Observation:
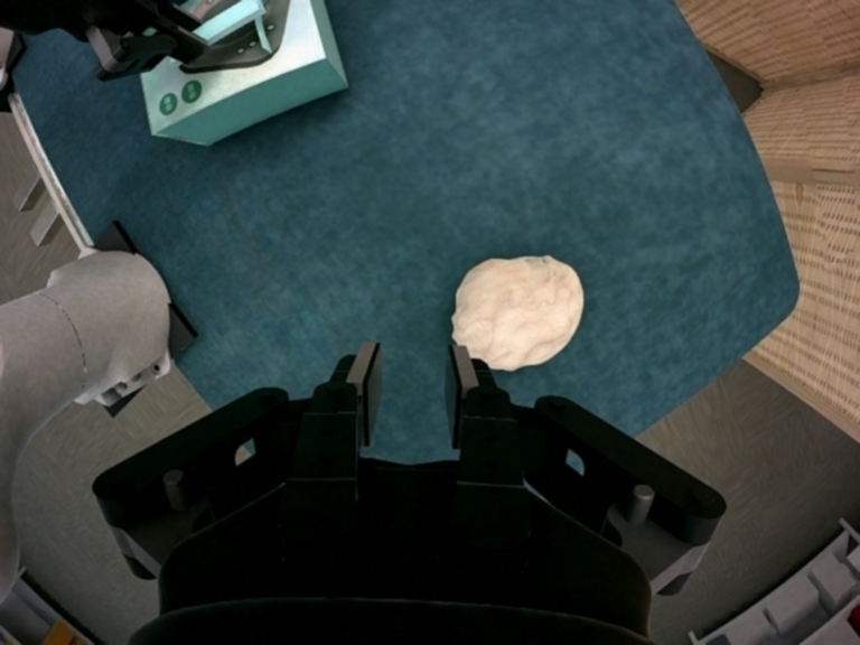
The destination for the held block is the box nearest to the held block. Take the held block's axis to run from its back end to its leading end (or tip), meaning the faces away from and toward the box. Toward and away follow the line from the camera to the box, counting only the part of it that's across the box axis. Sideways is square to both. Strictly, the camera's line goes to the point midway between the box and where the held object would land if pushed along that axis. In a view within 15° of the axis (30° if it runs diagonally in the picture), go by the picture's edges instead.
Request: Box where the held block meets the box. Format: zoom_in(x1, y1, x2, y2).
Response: zoom_in(40, 0, 470, 430)
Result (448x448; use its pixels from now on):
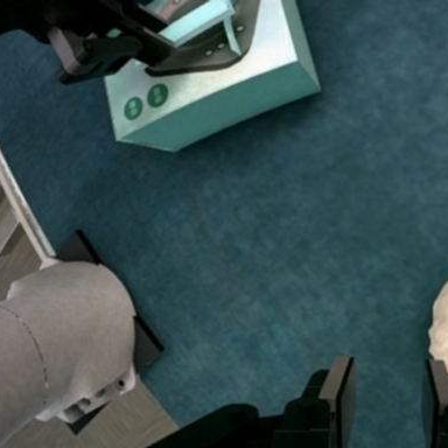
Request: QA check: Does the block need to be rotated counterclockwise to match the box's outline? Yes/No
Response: No
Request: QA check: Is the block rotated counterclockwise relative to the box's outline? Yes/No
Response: Yes
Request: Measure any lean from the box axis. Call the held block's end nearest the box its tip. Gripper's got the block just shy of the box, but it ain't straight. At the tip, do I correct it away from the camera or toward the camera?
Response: Away
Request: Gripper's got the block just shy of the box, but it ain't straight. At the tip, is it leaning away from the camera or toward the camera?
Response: Toward
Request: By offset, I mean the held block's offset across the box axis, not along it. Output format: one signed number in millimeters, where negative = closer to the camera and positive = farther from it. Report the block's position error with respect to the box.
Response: -11.1
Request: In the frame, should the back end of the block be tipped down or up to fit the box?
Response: down
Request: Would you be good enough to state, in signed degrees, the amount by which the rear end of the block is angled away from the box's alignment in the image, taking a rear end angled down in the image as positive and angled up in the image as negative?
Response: -7°
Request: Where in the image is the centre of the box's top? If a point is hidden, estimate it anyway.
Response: (185, 39)
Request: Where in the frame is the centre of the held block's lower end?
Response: (183, 33)
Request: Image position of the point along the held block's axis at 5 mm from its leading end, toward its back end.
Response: (180, 30)
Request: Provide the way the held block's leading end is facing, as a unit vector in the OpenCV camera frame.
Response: [0.06, -0.09, 0.99]
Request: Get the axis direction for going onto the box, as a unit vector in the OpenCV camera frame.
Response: [-0.01, -0.30, 0.95]
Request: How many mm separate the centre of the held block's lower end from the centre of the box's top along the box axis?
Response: 23.6 mm
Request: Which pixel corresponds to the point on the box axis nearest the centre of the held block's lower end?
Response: (171, 30)
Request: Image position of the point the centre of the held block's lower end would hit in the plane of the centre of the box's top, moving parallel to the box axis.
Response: (197, 42)
